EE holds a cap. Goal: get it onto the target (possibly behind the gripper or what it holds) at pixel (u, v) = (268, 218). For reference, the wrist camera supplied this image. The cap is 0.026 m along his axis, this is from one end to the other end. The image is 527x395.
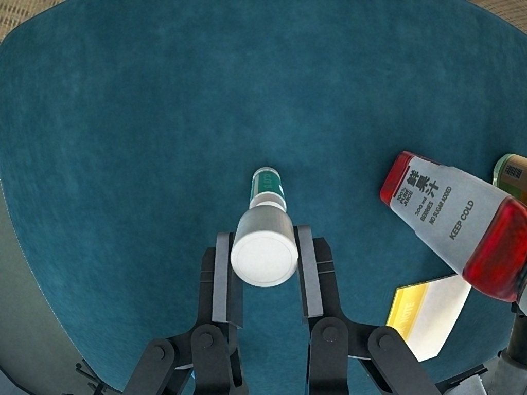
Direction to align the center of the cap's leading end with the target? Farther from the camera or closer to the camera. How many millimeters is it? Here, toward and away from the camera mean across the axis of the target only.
farther, 10.7 mm
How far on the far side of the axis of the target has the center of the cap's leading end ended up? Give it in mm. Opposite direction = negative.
-10.7
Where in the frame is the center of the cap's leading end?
(265, 230)
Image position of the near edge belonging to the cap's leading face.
(264, 204)
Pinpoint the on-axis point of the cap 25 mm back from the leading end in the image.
(264, 260)
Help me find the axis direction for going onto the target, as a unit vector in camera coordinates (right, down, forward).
[0.00, -0.34, 0.94]
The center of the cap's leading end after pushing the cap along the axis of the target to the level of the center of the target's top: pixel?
(265, 201)
